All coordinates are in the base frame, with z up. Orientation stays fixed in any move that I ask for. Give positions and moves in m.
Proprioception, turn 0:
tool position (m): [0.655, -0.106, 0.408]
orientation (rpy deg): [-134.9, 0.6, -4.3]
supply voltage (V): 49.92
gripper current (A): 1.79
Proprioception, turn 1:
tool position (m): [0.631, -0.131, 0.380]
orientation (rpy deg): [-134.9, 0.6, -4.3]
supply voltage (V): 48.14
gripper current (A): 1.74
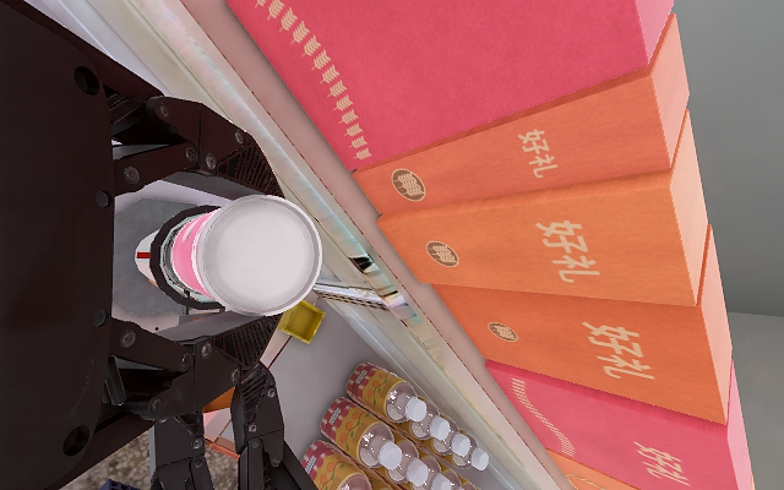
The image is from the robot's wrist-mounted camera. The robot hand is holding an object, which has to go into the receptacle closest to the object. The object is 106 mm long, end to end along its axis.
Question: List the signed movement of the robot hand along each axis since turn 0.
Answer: [-0.024, -0.025, -0.028]

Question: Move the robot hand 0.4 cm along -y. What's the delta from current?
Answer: [0.000, -0.004, 0.000]
